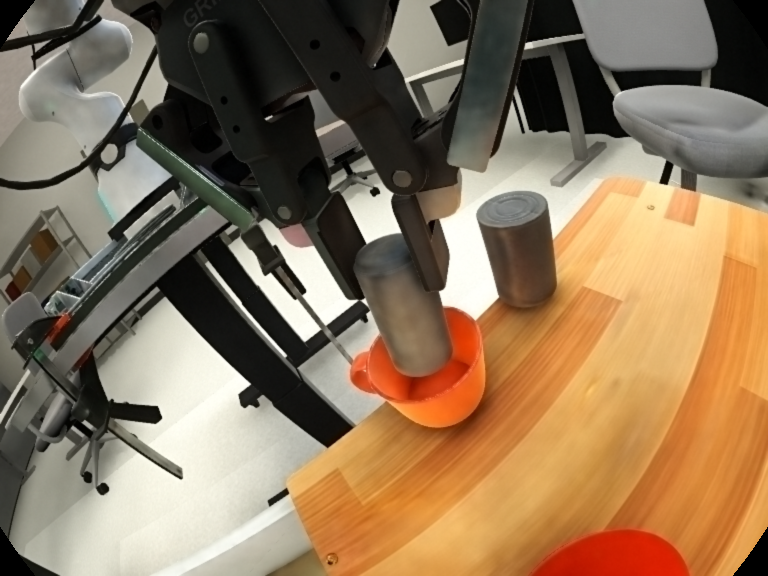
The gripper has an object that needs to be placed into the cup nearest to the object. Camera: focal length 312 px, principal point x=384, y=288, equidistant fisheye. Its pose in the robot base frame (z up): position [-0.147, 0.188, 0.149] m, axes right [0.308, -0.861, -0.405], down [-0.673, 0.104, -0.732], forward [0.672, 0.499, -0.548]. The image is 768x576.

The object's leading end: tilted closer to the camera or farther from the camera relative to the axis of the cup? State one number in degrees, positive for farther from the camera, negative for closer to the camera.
-3

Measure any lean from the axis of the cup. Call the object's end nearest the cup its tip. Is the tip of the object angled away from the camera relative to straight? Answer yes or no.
no

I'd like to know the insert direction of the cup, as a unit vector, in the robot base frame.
[0.00, 0.00, -1.00]

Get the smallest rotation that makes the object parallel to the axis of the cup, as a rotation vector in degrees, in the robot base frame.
[-4, -6, 0]

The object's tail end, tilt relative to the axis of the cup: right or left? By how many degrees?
Right, 7°

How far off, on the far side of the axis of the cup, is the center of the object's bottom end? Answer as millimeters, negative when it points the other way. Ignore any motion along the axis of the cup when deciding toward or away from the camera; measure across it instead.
-5.3

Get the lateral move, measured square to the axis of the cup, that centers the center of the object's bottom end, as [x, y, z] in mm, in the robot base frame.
[4.4, 2.9, 0.0]

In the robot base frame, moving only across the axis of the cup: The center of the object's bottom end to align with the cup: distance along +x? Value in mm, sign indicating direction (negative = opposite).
4.4

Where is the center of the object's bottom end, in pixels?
x=422, y=353

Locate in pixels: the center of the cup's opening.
x=420, y=348

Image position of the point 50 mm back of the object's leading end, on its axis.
x=390, y=259

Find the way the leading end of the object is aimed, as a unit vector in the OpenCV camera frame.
[0.31, 0.81, 0.50]

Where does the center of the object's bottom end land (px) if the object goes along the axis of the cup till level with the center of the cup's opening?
x=424, y=356

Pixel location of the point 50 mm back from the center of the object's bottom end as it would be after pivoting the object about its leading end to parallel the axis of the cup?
x=376, y=269

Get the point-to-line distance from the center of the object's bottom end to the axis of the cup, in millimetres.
5.3 mm
